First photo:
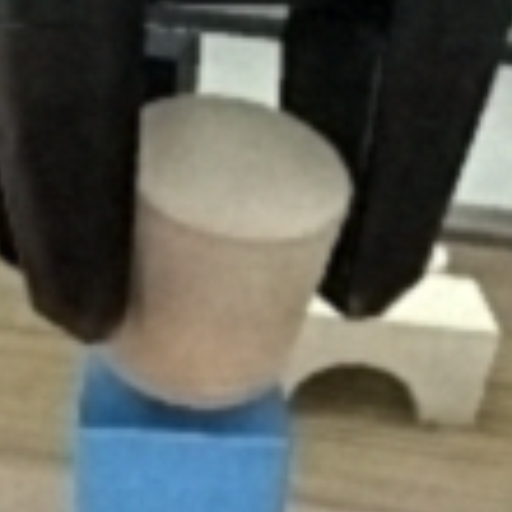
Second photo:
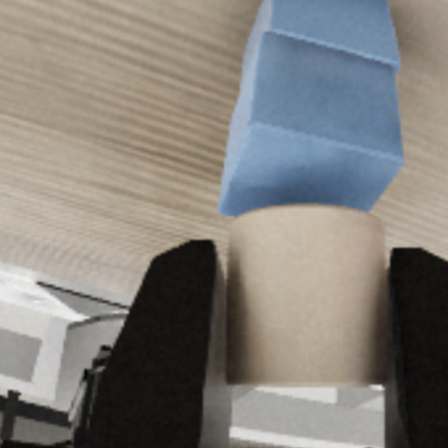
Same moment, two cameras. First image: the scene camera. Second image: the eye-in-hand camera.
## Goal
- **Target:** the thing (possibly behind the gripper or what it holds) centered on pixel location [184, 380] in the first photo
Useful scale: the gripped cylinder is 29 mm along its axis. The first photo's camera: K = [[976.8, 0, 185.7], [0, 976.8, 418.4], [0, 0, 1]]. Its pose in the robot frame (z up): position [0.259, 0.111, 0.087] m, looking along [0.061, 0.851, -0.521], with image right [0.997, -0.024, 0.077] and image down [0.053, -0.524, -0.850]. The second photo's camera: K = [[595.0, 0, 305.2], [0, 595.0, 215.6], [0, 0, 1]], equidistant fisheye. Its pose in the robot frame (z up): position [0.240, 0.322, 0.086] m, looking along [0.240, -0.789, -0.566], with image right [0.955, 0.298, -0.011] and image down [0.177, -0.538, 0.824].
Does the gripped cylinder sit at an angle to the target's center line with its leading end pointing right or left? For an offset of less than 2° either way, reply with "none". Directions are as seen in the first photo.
left

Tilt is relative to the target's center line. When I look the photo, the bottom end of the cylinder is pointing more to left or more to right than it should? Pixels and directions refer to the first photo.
left

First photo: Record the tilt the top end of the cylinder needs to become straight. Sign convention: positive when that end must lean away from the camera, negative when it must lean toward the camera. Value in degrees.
17°

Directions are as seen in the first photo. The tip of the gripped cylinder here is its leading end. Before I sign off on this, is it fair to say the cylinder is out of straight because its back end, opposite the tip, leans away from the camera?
No

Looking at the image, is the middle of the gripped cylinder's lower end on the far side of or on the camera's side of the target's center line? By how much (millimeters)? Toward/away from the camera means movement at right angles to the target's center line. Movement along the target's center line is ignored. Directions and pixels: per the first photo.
0.0 mm
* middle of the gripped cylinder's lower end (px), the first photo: x=190, y=333
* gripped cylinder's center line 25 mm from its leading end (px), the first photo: x=228, y=189
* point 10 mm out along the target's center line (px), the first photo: x=189, y=318
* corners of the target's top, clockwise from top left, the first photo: x=90, y=329, x=277, y=342, x=294, y=440, x=72, y=425
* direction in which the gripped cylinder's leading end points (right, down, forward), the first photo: [-0.18, 0.64, 0.75]
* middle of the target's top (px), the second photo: x=305, y=192
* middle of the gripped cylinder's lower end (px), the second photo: x=306, y=225
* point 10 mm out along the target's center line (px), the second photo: x=305, y=236
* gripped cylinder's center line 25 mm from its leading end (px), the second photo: x=306, y=361
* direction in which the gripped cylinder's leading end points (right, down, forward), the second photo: [0.00, -0.96, 0.27]
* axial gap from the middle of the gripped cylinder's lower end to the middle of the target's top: 7.6 mm
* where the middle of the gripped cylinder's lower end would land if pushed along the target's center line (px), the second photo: x=307, y=192
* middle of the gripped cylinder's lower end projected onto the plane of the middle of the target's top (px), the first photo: x=186, y=380
